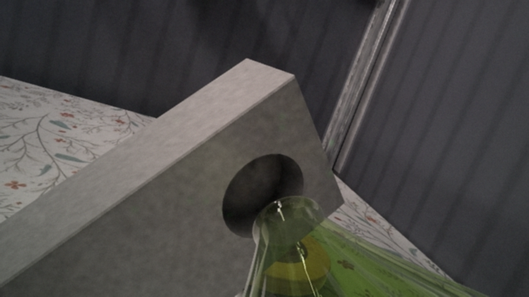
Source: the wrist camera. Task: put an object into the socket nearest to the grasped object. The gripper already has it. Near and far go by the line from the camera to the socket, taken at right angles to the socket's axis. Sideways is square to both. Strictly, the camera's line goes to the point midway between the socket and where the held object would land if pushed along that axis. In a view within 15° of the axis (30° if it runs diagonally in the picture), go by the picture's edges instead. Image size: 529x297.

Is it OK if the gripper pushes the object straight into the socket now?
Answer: No. Tilt the object's back end 17 degrees toward the top of the picture and 6 degrees away from the viewer, pivoting on its leading end. Move the object 2 mm toward the top of the picture and 7 mm toward the viewer. Then guide it straight in.
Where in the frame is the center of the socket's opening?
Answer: (265, 197)
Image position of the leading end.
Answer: (287, 223)
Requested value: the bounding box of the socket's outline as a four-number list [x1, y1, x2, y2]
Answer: [222, 153, 303, 238]
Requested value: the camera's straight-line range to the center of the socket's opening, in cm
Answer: 16.0 cm
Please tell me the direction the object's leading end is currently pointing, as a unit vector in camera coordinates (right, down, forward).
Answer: [-0.23, -0.50, 0.83]
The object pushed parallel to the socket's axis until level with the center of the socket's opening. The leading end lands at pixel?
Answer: (270, 207)
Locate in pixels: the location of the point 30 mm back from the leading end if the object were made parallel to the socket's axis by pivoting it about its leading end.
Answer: (335, 268)
